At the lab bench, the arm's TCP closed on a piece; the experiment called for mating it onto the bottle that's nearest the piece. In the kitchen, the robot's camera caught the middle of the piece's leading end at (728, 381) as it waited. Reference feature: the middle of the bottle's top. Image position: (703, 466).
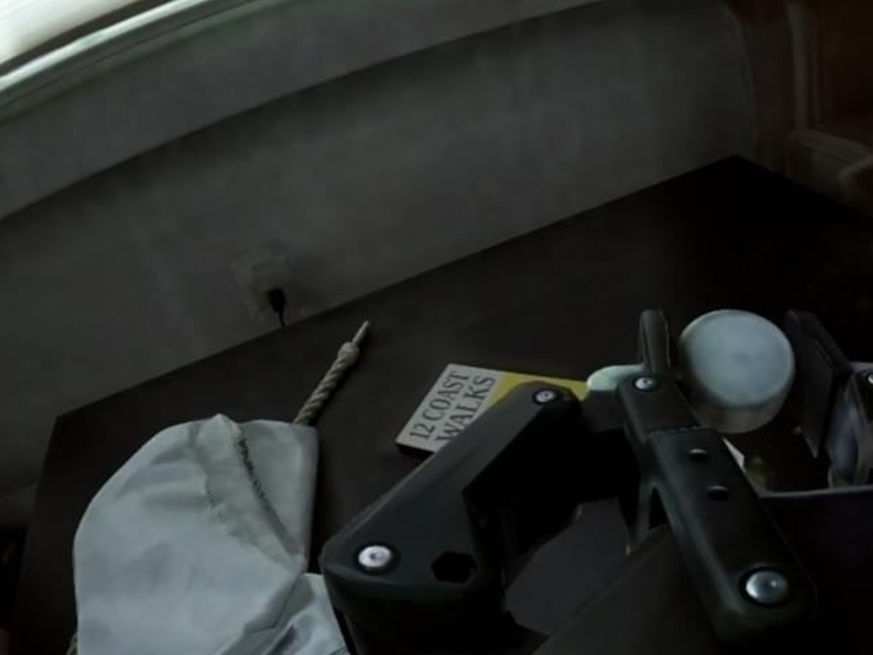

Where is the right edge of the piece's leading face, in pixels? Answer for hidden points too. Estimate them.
(785, 380)
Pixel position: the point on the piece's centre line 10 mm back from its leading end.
(735, 360)
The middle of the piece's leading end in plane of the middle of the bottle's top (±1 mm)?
No
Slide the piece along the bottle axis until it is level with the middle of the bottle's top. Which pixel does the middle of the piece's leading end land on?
(733, 467)
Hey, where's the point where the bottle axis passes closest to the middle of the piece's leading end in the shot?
(694, 380)
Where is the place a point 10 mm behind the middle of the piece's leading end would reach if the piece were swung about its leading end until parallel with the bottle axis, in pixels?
(727, 352)
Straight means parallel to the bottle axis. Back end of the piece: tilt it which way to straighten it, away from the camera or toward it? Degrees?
Away from the camera, 16°
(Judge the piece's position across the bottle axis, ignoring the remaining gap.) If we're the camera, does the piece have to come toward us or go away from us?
away from us
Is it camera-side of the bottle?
Yes.
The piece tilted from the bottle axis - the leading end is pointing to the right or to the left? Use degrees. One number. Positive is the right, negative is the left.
-10
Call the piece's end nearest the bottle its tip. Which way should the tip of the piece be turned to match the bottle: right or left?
Right
